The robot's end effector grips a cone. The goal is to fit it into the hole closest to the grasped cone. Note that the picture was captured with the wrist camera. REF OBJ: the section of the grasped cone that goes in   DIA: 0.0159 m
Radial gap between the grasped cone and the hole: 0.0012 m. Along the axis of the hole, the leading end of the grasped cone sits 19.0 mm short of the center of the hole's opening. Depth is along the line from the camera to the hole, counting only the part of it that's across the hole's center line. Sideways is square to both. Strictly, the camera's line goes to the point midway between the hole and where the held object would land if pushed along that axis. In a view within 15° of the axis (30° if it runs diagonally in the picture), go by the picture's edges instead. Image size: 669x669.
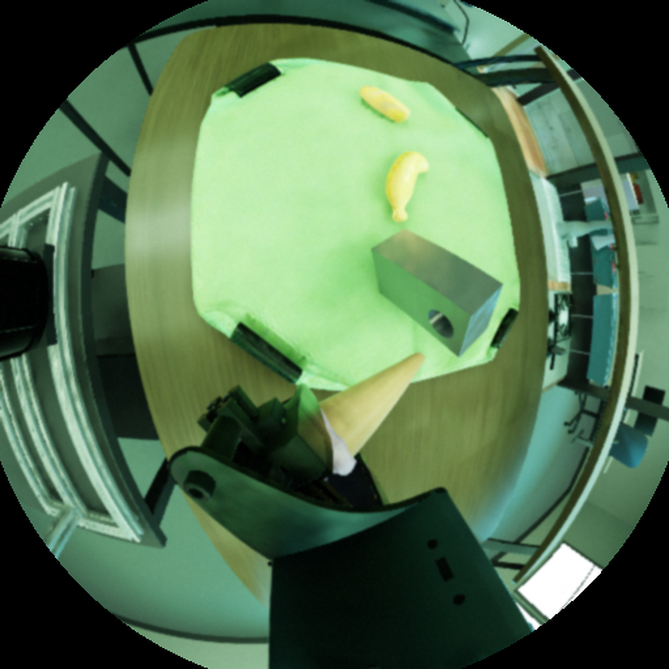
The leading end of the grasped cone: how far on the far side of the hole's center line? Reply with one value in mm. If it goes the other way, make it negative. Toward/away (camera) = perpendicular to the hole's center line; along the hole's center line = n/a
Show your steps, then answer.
Leading end at (422, 354), hole at (440, 324)
Gap along the axis ≈ 19.0 mm
Pushed straight in, it lands at (447, 332)
Its miss has a component of 0.1 px closer to the camera
Scale that way ≈ 0.93 px/mm
Offset = 0.1 / 0.93 = 0.1 mm
Answer: -0.1

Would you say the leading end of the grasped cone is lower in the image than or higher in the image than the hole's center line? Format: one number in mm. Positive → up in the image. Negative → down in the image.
-5.5

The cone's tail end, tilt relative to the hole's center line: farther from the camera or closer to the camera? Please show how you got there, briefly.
If it were straight, the cone would be seen about 68° from end-on
It's seen about 65° from end-on
Its tail end leans 68 - 65 = 3° closer to the camera, so its leading end points farther from the camera
Answer: closer
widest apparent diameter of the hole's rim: 35 px
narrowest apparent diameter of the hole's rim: 17 px
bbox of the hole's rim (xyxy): [428, 309, 453, 338]
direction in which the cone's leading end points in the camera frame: [0.79, -0.58, 0.21]
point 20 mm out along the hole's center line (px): (414, 347)
